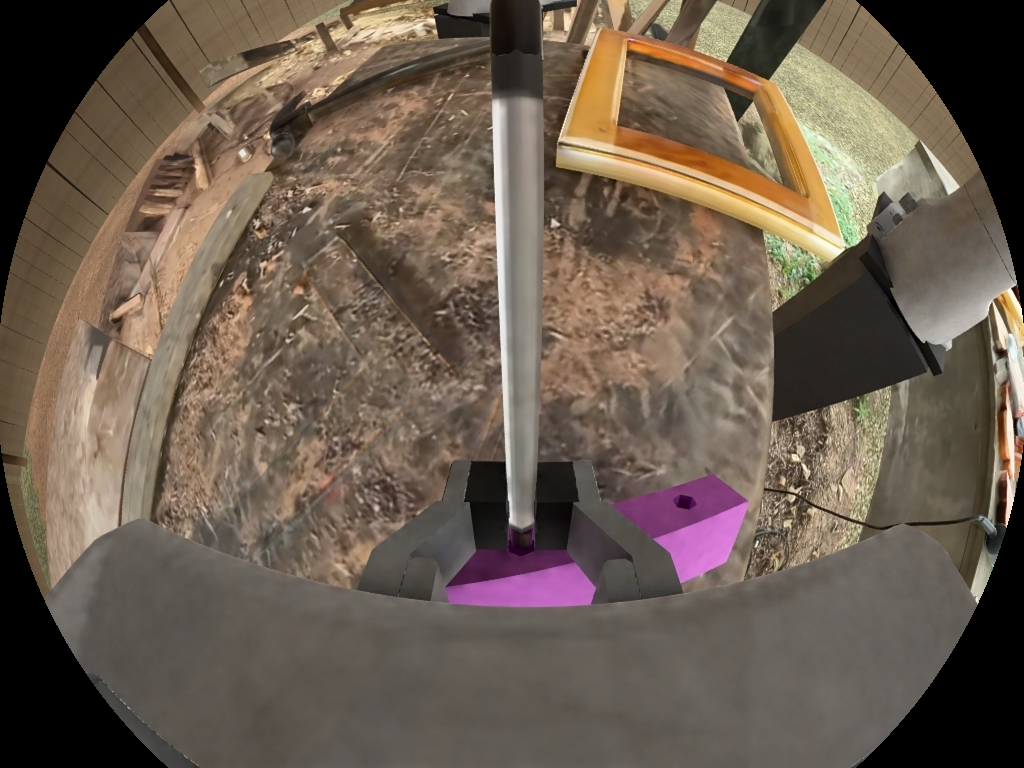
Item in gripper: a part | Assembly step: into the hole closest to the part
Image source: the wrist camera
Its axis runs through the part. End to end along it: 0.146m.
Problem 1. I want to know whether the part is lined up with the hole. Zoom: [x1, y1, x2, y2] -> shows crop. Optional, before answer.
[470, 440, 590, 560]
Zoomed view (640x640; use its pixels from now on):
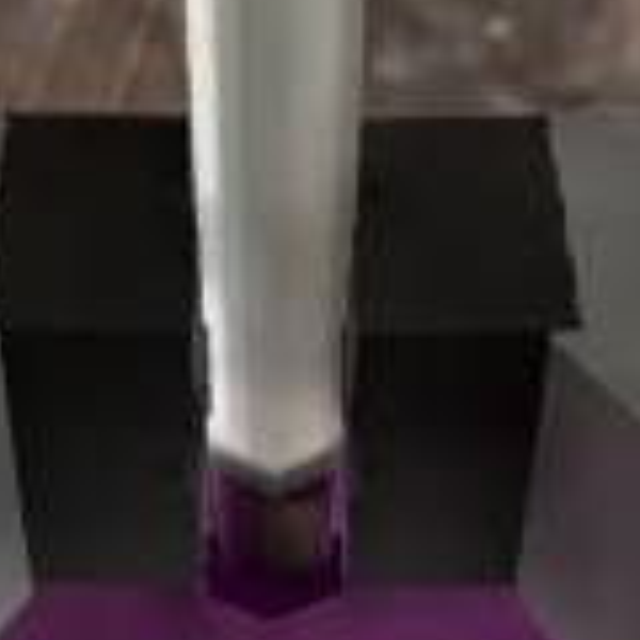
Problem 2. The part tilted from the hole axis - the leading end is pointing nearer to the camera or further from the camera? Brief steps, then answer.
Leading end at [276, 544]
30 mm back along its center line: [276, 249]
If it were straight, that would be at [261, 131]
The difference has a component of 95.7 px nearer to the camera
At about 10.64 px/mm, that's 95.7 / 10.64 = 9.0 mm
Its tail end leans asin(9.0 / 30) = 17° that way, so its leading end points further from the camera
=> Further
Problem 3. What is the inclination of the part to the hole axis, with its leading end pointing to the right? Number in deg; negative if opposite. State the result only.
-1
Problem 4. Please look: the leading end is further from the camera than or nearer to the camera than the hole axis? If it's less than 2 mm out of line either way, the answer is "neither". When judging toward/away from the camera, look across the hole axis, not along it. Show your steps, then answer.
Leading end at [276, 544], hole at [272, 563]
Gap along the axis ≈ 1.4 mm
Pushed straight in, it lands at [276, 560]
Its miss has a component of 2.7 px further from the camera
Scale that way ≈ 11.05 px/mm
Offset = 2.7 / 11.05 = 0.2 mm
=> neither
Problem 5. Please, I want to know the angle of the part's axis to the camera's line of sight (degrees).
29
